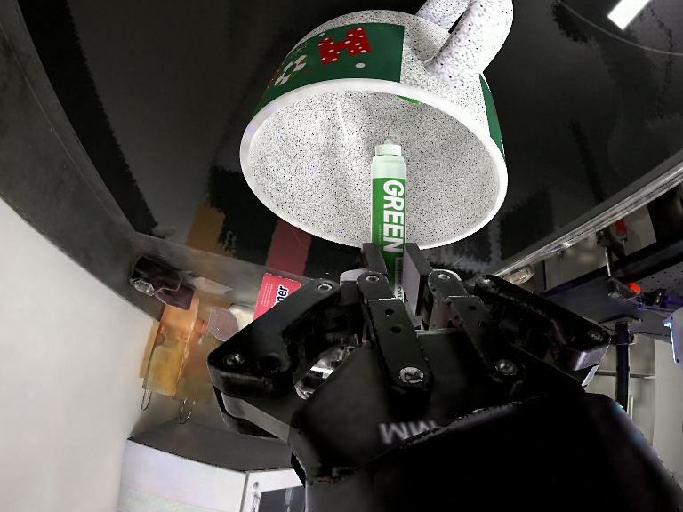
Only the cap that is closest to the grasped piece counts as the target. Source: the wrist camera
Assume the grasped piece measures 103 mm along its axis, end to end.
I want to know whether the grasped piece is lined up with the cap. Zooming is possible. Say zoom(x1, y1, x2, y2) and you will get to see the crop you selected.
zoom(280, 80, 460, 260)
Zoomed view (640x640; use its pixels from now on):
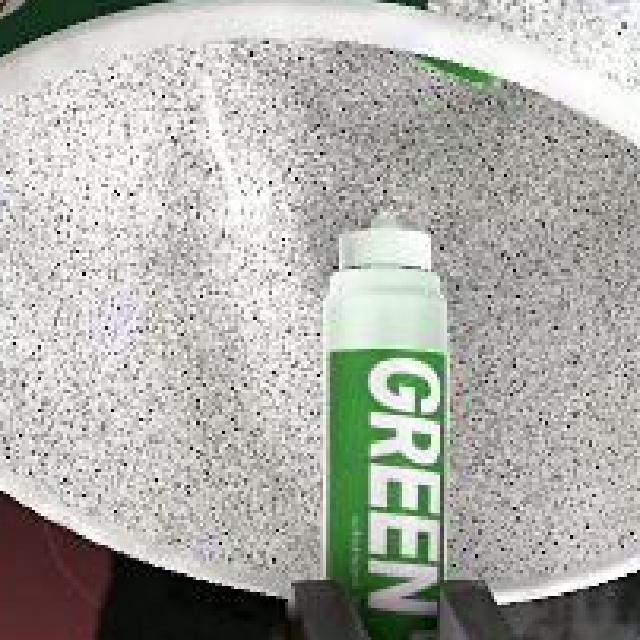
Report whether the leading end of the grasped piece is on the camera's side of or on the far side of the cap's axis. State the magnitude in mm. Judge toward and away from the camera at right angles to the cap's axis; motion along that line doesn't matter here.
Can't tell exactly from this view: probably between 7.0 mm to the camera's side and 5.0 mm to the far side. I'd look again from closer, or from another side.
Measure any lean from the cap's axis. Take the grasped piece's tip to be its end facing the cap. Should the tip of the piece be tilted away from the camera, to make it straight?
No
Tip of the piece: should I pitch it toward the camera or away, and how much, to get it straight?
Toward, 10.6°
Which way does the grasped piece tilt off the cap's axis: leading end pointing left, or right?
left
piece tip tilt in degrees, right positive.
-22.5
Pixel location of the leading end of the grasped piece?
(384, 213)
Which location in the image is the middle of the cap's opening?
(450, 64)
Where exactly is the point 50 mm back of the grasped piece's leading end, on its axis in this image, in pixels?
(384, 555)
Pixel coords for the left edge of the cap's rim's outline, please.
(405, 46)
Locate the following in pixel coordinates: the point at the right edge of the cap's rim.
(494, 83)
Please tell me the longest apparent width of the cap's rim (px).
97 px
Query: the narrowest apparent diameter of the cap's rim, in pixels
17 px
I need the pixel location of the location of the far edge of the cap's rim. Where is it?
(446, 72)
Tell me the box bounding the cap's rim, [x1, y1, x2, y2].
[405, 44, 495, 85]
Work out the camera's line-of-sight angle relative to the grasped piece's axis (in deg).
77.6°
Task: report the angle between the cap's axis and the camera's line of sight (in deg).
79.5°
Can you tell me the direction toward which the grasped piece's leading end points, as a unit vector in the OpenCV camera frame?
[0.00, -0.99, -0.12]
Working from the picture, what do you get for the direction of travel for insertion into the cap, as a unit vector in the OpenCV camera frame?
[0.37, -0.88, -0.31]
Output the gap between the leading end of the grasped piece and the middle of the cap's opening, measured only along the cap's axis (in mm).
25.3 mm
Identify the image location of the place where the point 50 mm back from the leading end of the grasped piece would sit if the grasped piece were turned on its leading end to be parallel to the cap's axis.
(255, 519)
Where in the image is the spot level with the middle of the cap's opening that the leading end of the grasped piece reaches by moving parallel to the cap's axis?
(449, 58)
